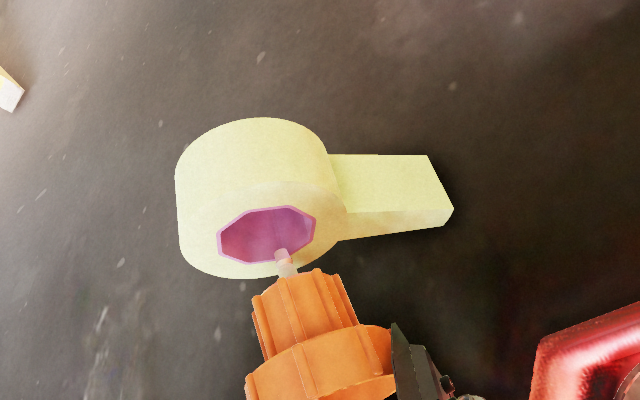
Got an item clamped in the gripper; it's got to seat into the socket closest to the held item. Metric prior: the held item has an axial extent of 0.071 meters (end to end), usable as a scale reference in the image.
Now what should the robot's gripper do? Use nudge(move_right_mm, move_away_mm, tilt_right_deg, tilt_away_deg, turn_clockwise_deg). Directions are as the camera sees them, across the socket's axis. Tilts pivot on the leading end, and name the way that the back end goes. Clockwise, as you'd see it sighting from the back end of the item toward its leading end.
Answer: nudge(-4.5, -7.4, -6, -2, 0)

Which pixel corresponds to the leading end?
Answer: [280, 252]

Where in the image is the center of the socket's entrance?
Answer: [267, 237]

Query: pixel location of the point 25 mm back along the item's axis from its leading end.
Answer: [297, 300]

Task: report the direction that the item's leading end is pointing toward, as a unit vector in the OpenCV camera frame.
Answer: [-0.34, -0.77, 0.54]

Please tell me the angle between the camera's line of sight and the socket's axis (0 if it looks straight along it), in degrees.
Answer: 57

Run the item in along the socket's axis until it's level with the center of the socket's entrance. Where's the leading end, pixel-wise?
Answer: [278, 243]

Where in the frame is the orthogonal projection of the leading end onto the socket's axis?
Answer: [268, 245]

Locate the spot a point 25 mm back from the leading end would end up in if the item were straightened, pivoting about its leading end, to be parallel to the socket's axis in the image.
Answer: [291, 301]
